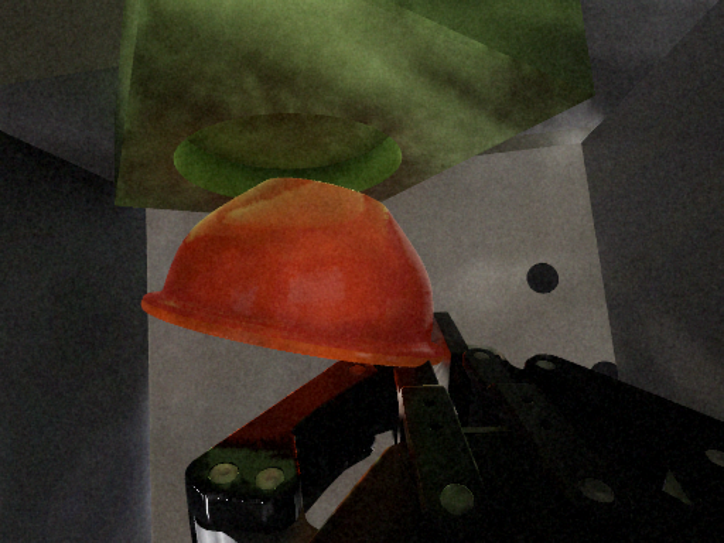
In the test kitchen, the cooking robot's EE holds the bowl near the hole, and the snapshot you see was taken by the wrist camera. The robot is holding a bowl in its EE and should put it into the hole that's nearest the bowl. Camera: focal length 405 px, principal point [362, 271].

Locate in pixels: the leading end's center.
[326, 198]
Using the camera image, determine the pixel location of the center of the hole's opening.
[293, 169]
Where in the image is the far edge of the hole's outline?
[298, 201]
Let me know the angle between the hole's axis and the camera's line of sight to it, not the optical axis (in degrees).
68°
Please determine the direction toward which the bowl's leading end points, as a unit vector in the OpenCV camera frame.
[0.19, -0.98, 0.07]
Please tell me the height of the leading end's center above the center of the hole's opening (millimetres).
9 mm
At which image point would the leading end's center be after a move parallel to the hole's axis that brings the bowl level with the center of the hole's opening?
[324, 176]
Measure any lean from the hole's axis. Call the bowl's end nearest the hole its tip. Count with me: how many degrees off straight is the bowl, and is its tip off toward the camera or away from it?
5 degrees, toward the camera.
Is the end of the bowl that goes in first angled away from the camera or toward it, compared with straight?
toward
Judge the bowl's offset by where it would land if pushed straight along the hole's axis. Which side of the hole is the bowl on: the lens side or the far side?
the far side
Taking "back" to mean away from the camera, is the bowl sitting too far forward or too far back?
too far back
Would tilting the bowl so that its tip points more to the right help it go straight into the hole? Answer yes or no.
no
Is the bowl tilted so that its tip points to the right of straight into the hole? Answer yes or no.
yes
